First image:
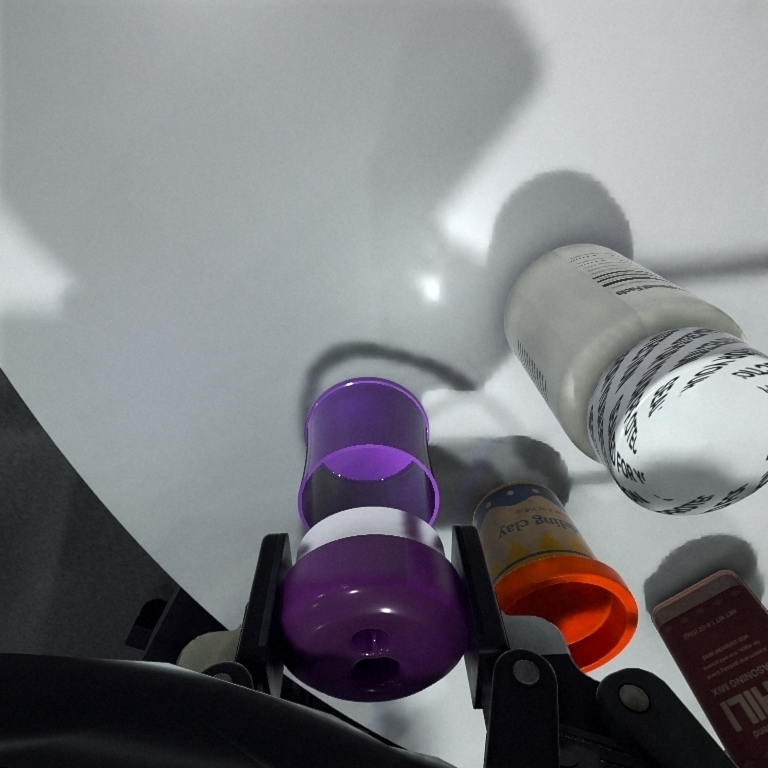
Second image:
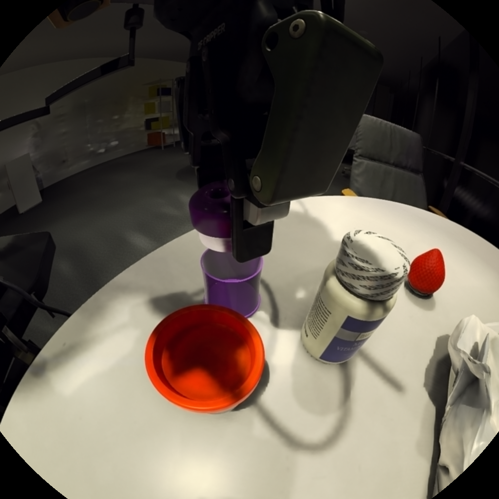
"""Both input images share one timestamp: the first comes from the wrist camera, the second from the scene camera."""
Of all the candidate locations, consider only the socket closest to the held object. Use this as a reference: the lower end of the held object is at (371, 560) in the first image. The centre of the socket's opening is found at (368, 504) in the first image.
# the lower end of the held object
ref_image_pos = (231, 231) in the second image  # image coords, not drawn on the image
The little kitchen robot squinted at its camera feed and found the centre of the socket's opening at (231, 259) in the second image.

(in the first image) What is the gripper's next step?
Swing the held object's tail end 5° toward the viewer, pivoting on its leading end. Then guide it straight in.
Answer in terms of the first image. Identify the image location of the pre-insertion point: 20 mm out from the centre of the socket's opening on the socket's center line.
(369, 551)
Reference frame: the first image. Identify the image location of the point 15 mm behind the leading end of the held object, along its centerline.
(372, 609)
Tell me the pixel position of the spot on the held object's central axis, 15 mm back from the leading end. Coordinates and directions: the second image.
(229, 210)
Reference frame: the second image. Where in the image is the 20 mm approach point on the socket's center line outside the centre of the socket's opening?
(231, 235)
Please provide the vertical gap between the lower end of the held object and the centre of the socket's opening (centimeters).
2.3
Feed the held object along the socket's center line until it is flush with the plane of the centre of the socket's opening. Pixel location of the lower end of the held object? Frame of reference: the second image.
(231, 260)
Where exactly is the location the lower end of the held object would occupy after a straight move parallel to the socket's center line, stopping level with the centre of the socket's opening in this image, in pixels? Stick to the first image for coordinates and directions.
(369, 505)
